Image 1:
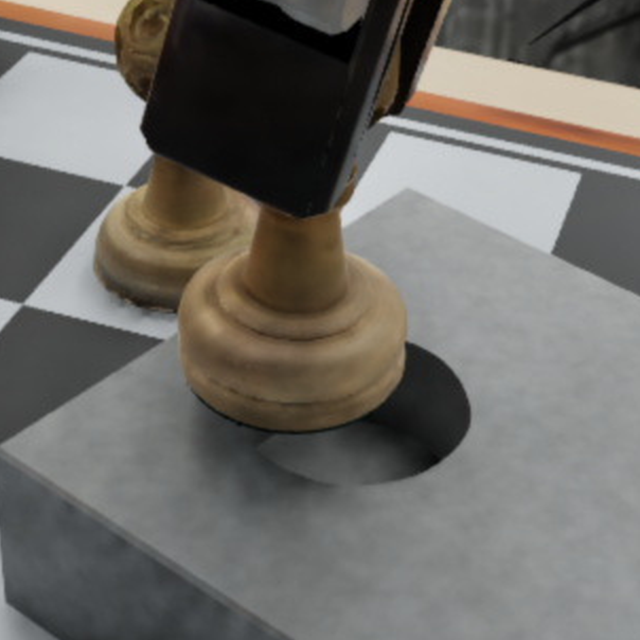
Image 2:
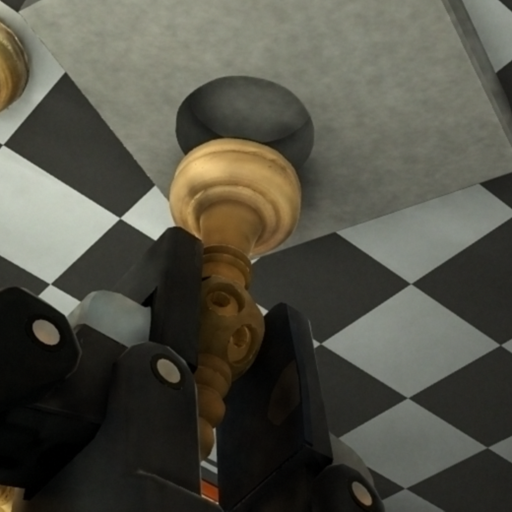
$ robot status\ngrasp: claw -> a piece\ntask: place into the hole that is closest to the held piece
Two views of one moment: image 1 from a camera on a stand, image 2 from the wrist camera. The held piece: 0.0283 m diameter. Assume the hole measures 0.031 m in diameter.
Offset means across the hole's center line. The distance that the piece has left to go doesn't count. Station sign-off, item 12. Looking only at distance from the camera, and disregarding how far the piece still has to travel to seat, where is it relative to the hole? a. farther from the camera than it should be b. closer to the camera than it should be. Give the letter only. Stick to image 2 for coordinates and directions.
a

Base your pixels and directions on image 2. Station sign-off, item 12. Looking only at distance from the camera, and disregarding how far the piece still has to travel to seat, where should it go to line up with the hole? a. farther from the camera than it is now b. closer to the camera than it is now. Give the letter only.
b
